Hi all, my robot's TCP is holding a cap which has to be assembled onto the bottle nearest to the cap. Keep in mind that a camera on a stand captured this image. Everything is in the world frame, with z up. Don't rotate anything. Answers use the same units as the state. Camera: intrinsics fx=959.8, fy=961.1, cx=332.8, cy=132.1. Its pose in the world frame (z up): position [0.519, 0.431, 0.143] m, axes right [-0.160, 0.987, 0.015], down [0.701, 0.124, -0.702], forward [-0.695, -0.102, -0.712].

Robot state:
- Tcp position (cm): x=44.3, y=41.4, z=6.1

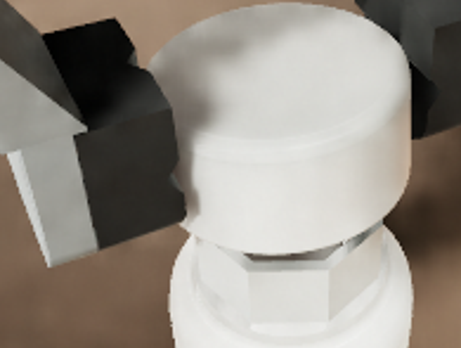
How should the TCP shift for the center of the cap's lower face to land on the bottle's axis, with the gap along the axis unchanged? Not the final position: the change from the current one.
x=-0.1, y=0.0, z=0.0
